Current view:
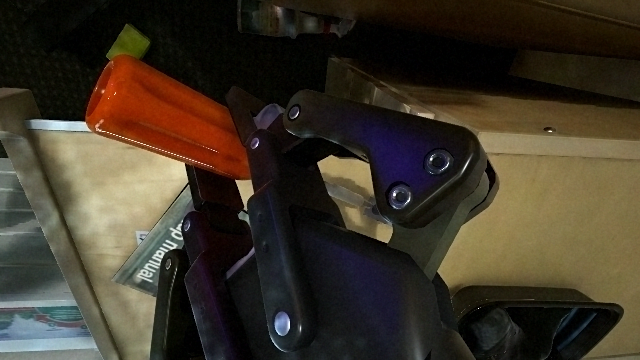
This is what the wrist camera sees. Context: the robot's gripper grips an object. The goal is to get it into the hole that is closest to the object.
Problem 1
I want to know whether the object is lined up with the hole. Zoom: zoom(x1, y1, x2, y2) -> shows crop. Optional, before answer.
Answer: zoom(320, 150, 420, 250)
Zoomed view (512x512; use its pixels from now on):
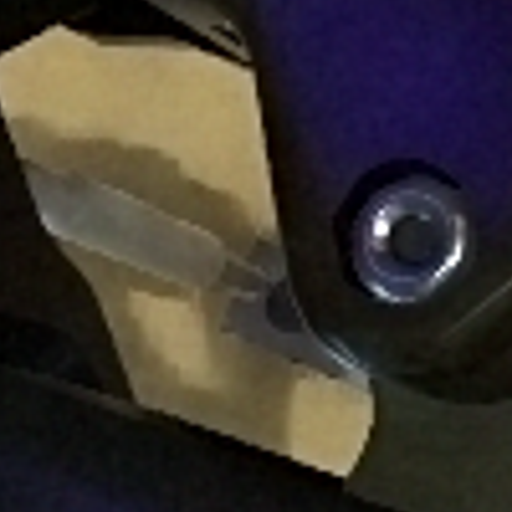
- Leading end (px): (268, 290)
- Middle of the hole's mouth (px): (291, 305)
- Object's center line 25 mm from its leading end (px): (189, 256)
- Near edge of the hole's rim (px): (316, 316)
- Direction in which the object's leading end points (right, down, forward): [0.61, 0.28, 0.74]
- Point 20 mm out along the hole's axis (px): (249, 286)
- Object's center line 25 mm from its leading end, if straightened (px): (208, 263)
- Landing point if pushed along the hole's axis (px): (304, 306)
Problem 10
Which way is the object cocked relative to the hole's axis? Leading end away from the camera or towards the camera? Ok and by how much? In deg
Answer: 8 deg towards
